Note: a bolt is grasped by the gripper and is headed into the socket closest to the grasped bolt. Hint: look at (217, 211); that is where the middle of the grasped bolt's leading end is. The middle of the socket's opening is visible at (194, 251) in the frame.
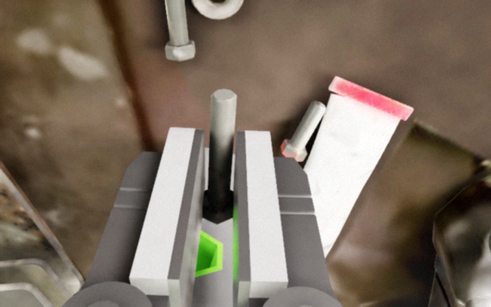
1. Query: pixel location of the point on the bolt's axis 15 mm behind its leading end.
(219, 158)
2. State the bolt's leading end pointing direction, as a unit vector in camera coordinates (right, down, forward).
[-0.07, 0.84, 0.55]
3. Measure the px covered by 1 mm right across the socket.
4.0
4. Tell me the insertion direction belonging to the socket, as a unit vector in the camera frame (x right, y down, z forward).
[-0.28, 0.80, 0.54]
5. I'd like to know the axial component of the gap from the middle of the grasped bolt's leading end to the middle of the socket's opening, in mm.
14.5
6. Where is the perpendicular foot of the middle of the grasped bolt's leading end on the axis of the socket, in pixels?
(208, 209)
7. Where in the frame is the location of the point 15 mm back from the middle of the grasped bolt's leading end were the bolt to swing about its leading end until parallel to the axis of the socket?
(235, 161)
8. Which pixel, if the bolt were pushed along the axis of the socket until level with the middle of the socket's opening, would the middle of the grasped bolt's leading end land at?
(203, 253)
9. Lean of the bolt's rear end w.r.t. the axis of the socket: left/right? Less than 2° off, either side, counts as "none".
left
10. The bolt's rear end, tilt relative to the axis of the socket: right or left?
left
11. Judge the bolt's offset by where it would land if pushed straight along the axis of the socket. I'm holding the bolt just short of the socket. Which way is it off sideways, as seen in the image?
Right.
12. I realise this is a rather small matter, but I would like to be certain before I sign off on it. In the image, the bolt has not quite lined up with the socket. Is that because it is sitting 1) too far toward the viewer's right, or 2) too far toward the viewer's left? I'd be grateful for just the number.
1
